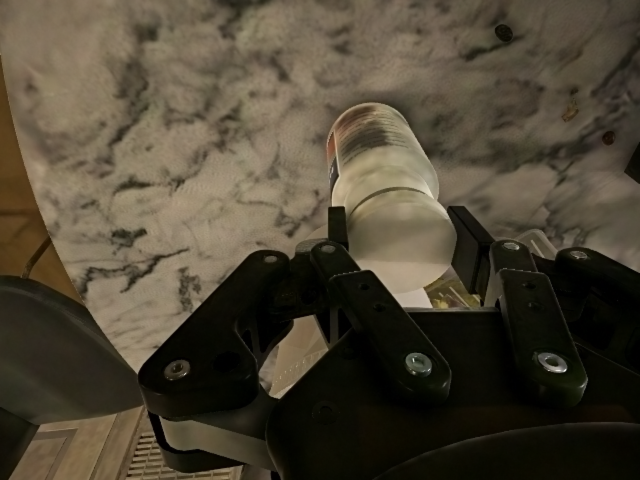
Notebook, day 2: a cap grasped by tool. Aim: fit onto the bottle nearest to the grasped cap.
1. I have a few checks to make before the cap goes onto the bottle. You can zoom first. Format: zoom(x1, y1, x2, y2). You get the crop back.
zoom(330, 160, 490, 320)
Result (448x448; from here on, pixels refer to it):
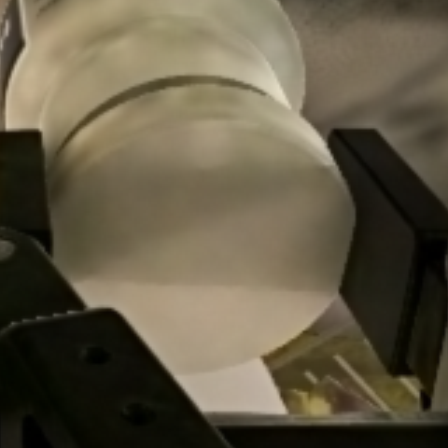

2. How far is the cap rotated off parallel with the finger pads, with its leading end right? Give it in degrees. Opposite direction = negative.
-1

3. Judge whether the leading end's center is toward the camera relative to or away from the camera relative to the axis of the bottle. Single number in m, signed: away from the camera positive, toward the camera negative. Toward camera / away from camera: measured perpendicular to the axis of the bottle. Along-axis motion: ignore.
0.0030

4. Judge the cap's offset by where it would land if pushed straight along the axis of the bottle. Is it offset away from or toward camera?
Away

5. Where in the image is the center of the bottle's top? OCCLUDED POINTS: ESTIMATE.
(177, 191)

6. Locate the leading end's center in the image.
(183, 218)

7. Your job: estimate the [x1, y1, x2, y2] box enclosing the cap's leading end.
[31, 83, 338, 334]

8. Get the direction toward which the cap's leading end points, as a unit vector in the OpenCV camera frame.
[-0.01, -0.58, 0.82]

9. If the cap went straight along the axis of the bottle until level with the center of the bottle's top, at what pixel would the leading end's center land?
(180, 206)

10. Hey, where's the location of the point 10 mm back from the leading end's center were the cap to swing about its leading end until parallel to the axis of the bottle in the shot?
(195, 259)
